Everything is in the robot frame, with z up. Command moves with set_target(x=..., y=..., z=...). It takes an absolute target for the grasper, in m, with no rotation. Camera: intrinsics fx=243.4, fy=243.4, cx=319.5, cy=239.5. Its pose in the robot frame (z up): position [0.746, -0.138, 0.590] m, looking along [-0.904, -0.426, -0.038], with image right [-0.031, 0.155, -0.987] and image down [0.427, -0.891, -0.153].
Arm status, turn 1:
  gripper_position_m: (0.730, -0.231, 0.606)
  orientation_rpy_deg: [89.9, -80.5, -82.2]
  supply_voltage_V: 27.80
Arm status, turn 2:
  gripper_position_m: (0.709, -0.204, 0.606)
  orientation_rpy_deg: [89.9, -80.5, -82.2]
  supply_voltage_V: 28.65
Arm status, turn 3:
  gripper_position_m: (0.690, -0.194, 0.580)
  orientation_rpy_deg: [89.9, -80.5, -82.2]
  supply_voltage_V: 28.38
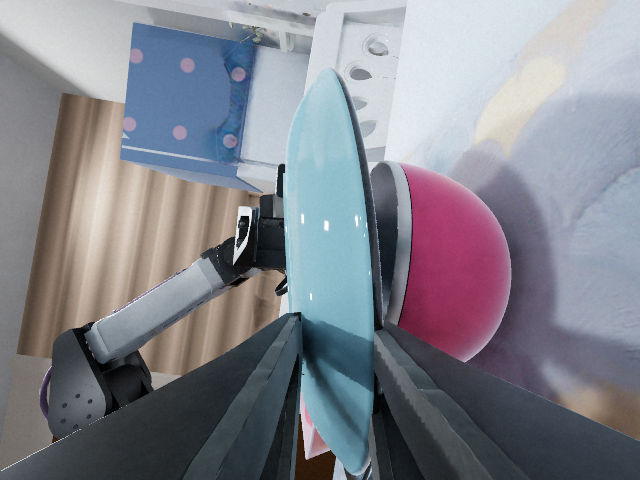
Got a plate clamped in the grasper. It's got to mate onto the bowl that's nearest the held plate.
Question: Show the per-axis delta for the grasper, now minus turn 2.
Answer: (-0.019, 0.010, -0.026)
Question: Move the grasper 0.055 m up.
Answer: set_target(x=0.690, y=-0.194, z=0.635)
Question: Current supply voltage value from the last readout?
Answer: 28.38 V
